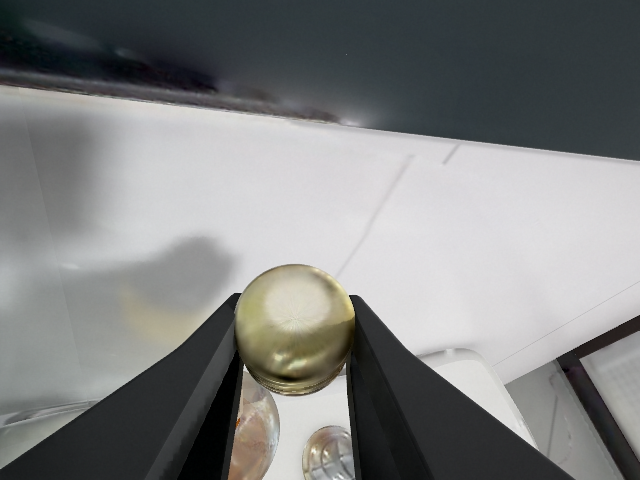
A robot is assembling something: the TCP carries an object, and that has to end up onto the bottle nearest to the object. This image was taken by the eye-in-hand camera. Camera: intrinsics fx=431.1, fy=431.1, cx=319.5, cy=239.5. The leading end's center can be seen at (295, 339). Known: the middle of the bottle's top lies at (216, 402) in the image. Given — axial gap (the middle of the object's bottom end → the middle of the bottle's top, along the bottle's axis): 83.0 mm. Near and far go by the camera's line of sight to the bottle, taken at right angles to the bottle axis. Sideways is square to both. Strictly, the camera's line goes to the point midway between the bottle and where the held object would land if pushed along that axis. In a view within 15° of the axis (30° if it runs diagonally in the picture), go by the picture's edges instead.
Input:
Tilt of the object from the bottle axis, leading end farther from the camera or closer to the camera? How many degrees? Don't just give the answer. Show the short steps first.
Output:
Leading end at (295, 339)
10 mm back along its center line: (296, 329)
If it were straight, that would be at (307, 322)
The difference has a component of 10.5 px closer to the camera
At about 3.57 px/mm, that's 10.5 / 3.57 = 2.9 mm
Its upper end leans asin(2.9 / 10) = 17° that way, so its leading end points farther from the camera
=> 17° farther
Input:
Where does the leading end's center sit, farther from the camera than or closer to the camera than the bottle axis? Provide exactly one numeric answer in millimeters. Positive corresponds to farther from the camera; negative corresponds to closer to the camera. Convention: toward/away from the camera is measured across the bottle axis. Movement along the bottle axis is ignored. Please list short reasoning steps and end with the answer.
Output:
Leading end at (295, 339), bottle at (216, 402)
Gap along the axis ≈ 83.0 mm
Pushed straight on, it lands at (236, 423)
Its miss has a component of 8.0 px closer to the camera
Scale that way ≈ 2.56 px/mm
Offset = 8.0 / 2.56 = 3.1 mm
=> -3.1
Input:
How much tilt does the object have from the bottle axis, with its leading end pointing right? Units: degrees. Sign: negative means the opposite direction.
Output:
+9
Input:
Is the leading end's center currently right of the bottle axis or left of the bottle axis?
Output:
Right
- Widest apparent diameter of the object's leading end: 110 px
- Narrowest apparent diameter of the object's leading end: 108 px
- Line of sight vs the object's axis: 13°
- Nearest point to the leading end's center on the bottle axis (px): (264, 308)
